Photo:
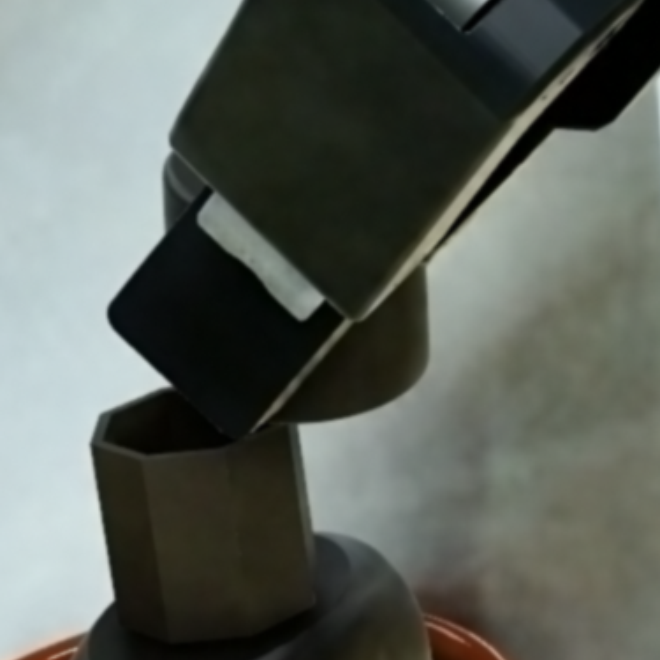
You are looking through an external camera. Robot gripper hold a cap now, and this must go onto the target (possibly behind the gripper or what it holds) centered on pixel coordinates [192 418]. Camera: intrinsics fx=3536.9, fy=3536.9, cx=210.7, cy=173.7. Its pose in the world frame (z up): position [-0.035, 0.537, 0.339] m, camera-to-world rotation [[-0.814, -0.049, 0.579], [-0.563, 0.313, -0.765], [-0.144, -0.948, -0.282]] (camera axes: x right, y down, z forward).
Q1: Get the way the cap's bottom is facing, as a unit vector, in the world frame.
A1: [0.15, -0.08, -0.99]

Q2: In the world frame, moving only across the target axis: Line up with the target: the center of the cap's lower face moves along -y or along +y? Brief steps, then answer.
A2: Move right ≈ -13.5 mm, along [-0.80, -0.60, 0.00]
Move to the far side ≈ 3.9 mm, along [0.60, -0.80, 0.00]
y: -13.5 × -0.6 + 3.9 × -0.8 = 5.0 mm
So: +y

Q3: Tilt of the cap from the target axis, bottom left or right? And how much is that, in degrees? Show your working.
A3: Bottom at (300, 361)
10 mm back along its center line: (295, 285)
If it were straight, that would be at (288, 280)
The difference has a component of 5.9 px right
At about 8.65 px/mm, that's 5.9 / 8.65 = 0.7 mm
Its back end leans asin(0.7 / 10) = 4° that way, so its bottom points left
So: 4 degrees left

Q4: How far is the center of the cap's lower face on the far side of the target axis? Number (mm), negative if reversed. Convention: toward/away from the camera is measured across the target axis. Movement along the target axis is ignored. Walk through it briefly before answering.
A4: Bottom at (300, 361), target at (192, 418)
Gap along the axis ≈ 6.4 mm
Pushed straight on, it lands at (308, 412)
Its miss has a component of 11.6 px to the near side
Scale that way ≈ 2.96 px/mm
Offset = 11.6 / 2.96 = 3.9 mm
So: -3.9

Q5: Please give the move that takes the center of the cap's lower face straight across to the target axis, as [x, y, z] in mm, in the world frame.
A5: [13.2, 5.0, 0.0]

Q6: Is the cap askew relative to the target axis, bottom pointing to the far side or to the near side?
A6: far side

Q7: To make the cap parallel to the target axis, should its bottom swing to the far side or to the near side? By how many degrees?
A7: 9 degrees to the near side

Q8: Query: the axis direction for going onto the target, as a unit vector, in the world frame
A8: [0.00, 0.00, -1.00]
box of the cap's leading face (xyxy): [171, 301, 429, 425]
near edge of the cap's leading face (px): (310, 425)
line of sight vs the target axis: 70 degrees
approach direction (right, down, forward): [0.14, 0.95, 0.28]
